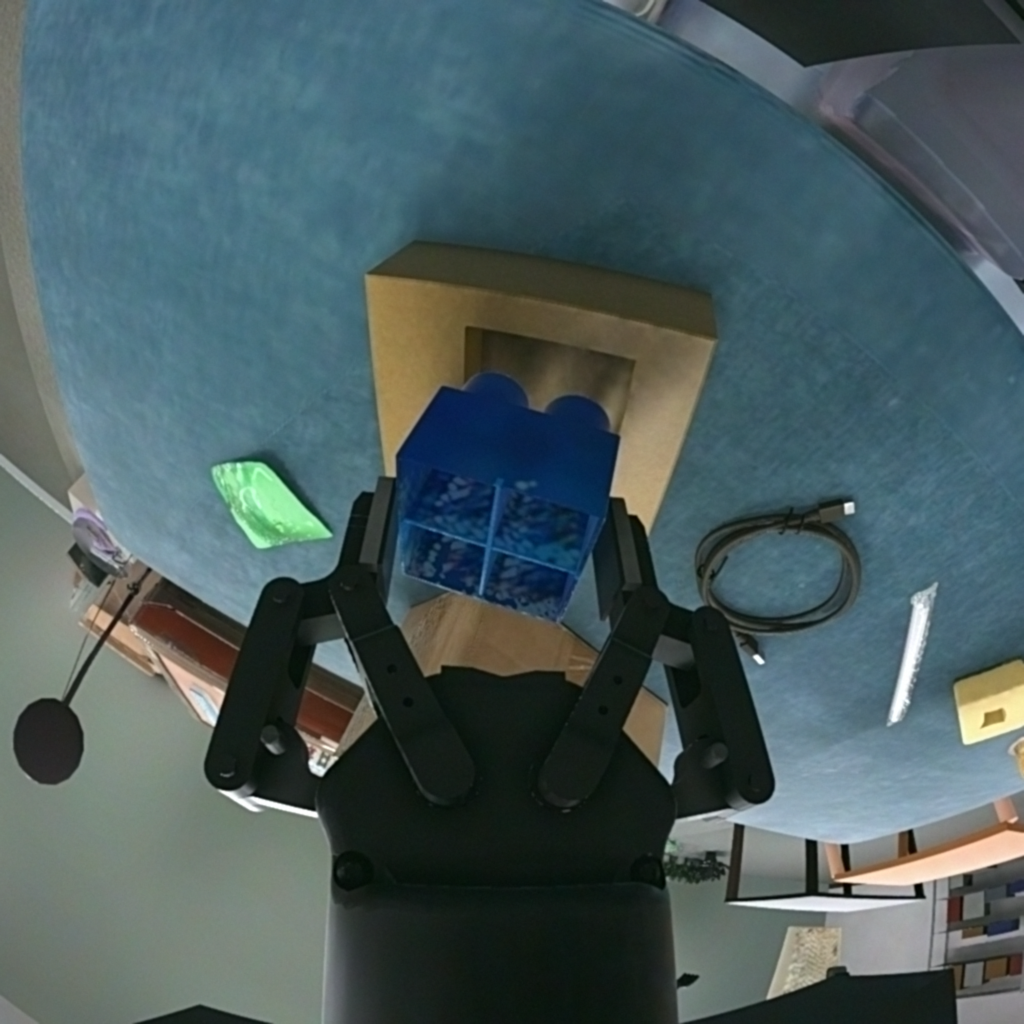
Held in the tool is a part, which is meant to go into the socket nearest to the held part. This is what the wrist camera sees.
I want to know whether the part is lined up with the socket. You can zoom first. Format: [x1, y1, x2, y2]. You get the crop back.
[390, 260, 730, 600]
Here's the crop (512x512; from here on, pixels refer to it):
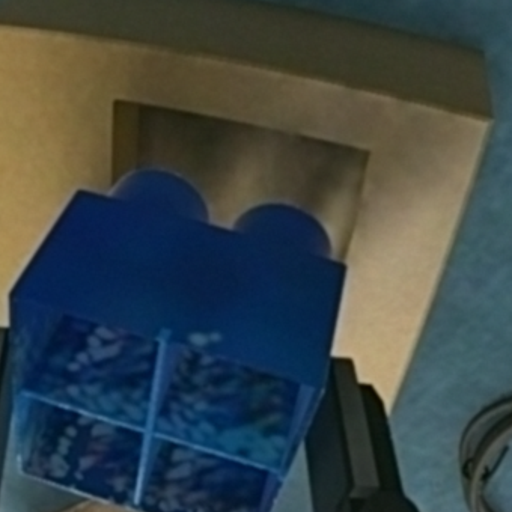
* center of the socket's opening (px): x=226, y=229
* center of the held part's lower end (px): x=211, y=270
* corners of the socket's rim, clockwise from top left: x=112, y=98, x=373, y=151, x=323, y=346, x=109, y=295
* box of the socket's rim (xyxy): [109, 98, 373, 346]
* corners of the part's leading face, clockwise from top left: x=119, y=154, x=343, y=216, x=289, y=371, x=104, y=316
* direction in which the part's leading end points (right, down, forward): [0.27, -0.71, 0.65]
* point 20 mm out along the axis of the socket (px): x=208, y=273
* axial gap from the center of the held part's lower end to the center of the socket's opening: 11 mm
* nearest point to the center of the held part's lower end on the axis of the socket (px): x=217, y=251
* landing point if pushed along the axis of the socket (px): x=220, y=248
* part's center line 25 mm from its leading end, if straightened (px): x=186, y=331
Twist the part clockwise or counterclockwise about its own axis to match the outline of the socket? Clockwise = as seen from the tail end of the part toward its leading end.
counterclockwise
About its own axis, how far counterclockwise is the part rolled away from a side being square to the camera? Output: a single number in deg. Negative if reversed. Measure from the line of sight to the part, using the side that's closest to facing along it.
7.2
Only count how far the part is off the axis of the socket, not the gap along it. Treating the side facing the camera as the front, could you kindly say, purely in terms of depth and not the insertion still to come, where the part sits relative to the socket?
Behind it
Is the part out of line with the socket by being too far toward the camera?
No
